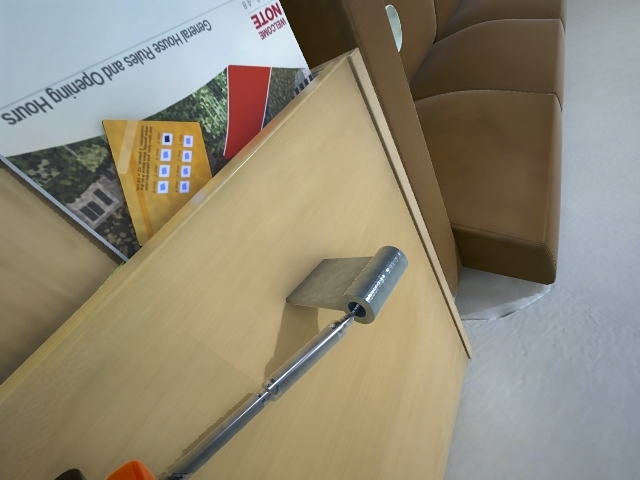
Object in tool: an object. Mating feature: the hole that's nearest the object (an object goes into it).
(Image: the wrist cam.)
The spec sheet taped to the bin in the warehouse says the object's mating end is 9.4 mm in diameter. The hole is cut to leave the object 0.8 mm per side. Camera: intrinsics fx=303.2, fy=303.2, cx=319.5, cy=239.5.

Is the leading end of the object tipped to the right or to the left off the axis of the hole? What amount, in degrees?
10 deg right

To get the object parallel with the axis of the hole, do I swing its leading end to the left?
yes

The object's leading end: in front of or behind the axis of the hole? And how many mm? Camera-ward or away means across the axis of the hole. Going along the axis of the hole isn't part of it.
2 mm in front

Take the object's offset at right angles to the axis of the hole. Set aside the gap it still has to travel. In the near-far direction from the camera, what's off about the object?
It's too near the camera.
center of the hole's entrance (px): [356, 309]
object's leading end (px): [354, 313]
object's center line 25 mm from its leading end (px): [321, 344]
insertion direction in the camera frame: [0.55, -0.52, 0.65]
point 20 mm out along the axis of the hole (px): [338, 336]
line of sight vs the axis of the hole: 55 deg
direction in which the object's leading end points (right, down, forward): [0.69, -0.44, 0.57]
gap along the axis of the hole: 5 mm
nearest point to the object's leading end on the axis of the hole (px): [352, 315]
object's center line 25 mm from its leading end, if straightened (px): [328, 350]
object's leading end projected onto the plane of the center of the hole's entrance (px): [358, 307]
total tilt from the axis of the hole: 10 deg
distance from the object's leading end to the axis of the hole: 2 mm
